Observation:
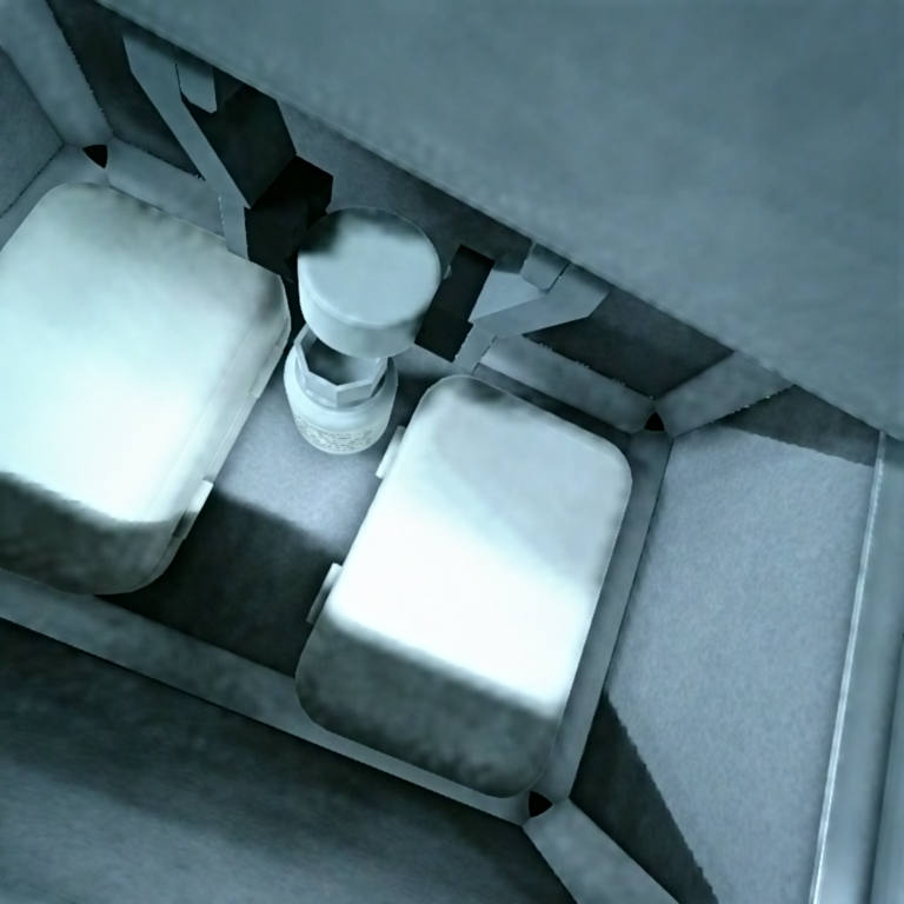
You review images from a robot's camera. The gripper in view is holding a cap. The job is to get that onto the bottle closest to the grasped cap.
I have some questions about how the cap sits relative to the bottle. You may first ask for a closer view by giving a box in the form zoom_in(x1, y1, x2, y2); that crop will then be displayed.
zoom_in(250, 230, 460, 440)
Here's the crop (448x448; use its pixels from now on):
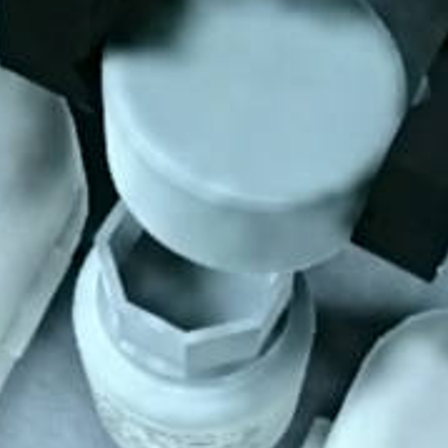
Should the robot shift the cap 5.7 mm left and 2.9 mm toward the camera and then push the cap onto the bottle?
No. Swing the cap's top 3.8° toward the camera, pivoting on its leading end. Then make that move, and slide it straight on.
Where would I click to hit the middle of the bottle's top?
[196, 252]
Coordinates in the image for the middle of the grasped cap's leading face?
[249, 153]
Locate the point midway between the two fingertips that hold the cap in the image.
[249, 144]
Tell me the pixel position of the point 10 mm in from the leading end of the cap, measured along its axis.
[257, 96]
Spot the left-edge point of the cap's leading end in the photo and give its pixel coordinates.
[108, 138]
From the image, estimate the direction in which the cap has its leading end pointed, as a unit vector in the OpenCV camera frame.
[-0.23, 0.30, 0.92]
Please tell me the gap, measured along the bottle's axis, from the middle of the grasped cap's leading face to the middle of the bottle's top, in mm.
19.6 mm
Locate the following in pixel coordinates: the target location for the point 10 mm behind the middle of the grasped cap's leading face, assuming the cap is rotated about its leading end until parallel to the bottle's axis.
[253, 102]
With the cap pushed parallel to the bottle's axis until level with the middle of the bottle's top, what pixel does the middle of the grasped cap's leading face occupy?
[243, 234]
